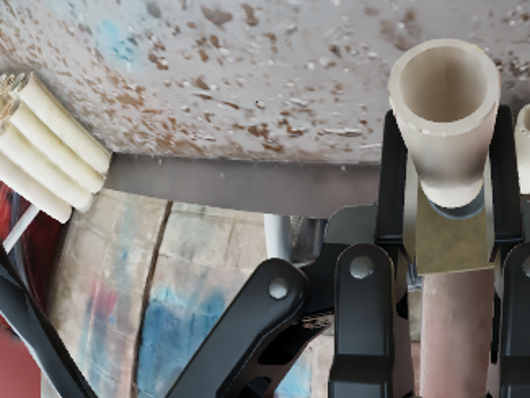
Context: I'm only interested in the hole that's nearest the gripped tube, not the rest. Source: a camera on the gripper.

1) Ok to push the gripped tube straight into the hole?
No. Tilt the gripped tube's back end 5.9° down in the image, pivoting on its leading end. Move the gripped tube 2 mm right. Then slide it straight in.
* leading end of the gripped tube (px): (451, 177)
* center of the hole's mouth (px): (458, 186)
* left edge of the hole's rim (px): (428, 186)
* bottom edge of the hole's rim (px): (459, 216)
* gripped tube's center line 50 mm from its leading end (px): (446, 114)
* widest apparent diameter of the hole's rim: 61 px
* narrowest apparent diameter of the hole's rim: 59 px
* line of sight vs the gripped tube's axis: 16.5°
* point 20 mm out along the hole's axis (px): (458, 177)

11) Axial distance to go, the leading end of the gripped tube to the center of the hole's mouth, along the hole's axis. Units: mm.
Can't tell exactly when looking along the axis: roughly 20 to 37 mm. A side view would settle it.
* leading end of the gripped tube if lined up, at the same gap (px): (458, 175)
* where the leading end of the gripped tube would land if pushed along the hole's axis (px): (453, 187)
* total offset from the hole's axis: 2 mm
